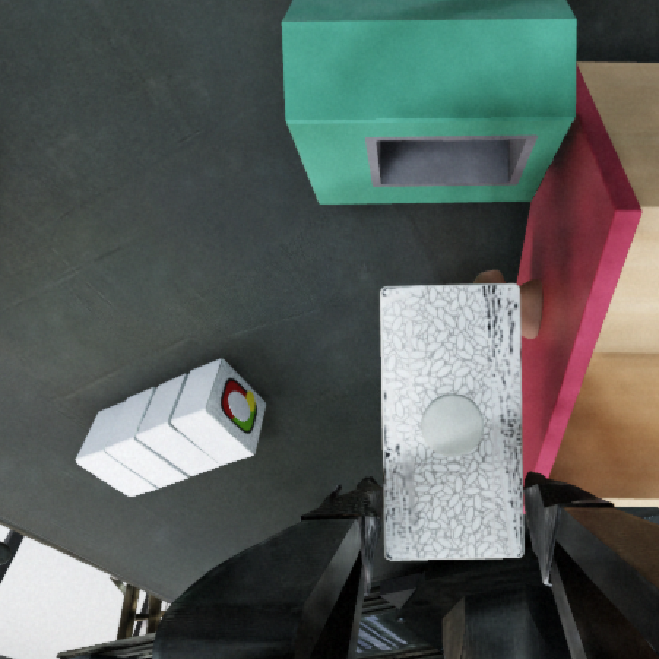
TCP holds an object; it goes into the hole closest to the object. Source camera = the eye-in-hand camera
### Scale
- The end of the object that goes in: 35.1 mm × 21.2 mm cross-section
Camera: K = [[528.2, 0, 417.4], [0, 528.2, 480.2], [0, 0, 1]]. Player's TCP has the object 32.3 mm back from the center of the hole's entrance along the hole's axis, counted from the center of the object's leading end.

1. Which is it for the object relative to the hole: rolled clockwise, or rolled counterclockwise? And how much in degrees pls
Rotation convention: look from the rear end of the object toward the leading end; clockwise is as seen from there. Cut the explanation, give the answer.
Counterclockwise, 1°
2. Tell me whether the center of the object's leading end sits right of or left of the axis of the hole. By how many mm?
0 mm
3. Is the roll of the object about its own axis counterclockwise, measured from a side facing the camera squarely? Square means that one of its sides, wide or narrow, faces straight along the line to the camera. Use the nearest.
No
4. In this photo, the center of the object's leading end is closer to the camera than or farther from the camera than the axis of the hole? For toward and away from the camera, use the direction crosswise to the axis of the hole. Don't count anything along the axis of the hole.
Farther
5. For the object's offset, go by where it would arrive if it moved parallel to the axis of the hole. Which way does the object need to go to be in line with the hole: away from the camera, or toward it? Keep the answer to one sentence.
It needs to go toward the camera.
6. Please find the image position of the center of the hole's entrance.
[448, 163]
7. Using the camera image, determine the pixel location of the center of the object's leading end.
[448, 294]
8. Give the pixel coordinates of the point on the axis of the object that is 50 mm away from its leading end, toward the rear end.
[451, 480]
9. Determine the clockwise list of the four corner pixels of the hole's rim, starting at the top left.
[375, 140], [526, 138], [509, 182], [381, 184]
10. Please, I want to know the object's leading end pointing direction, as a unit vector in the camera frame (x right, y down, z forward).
[-0.02, -1.00, -0.10]
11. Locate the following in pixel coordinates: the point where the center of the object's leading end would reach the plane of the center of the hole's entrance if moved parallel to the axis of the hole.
[446, 168]
